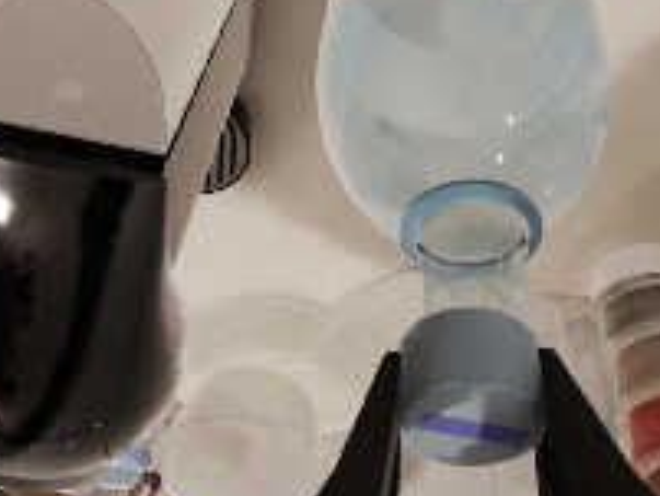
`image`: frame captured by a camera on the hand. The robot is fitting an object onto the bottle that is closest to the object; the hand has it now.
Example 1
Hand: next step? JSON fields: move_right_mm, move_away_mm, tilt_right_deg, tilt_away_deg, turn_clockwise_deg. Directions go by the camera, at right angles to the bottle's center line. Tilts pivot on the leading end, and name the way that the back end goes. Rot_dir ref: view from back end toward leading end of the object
{"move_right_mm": 2.0, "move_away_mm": -5.6, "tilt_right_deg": 0, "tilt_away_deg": 8, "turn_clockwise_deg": 0}
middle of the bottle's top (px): (475, 304)
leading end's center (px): (468, 354)
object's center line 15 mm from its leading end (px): (470, 419)
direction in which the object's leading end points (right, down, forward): [0.02, -0.64, 0.77]
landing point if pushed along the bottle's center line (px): (466, 319)
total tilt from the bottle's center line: 8°
